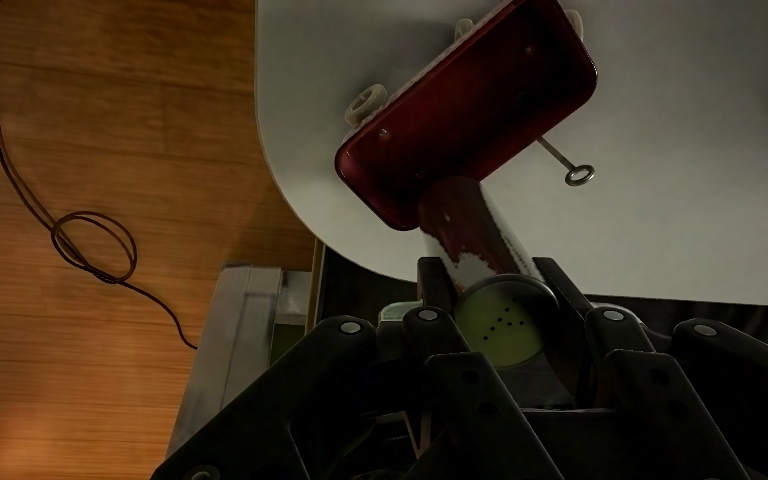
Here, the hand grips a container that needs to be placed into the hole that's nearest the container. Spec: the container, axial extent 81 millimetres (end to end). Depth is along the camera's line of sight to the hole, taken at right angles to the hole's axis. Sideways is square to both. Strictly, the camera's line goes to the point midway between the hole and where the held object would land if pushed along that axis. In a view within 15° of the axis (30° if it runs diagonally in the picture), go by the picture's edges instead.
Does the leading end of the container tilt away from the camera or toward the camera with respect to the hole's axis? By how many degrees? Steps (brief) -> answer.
If it were straight, the container would be seen about 31° from end-on
It's seen about 24° from end-on
Its tail end leans 31 - 24 = 7° toward the camera, so its leading end points away from the camera
So: Away, 7 degrees

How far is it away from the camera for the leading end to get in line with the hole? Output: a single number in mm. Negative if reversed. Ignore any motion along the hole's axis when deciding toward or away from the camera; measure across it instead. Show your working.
Leading end at (455, 211), hole at (463, 124)
Gap along the axis ≈ 5.2 mm
Pushed straight in, it lands at (452, 205)
Its miss has a component of 66.8 px away from the camera
Scale that way ≈ 2.23 px/mm
Offset = 66.8 / 2.23 = 30.0 mm
So: -30.0

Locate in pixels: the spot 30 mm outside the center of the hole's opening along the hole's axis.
(482, 155)

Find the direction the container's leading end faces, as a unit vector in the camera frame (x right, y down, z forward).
[-0.04, -0.42, 0.90]
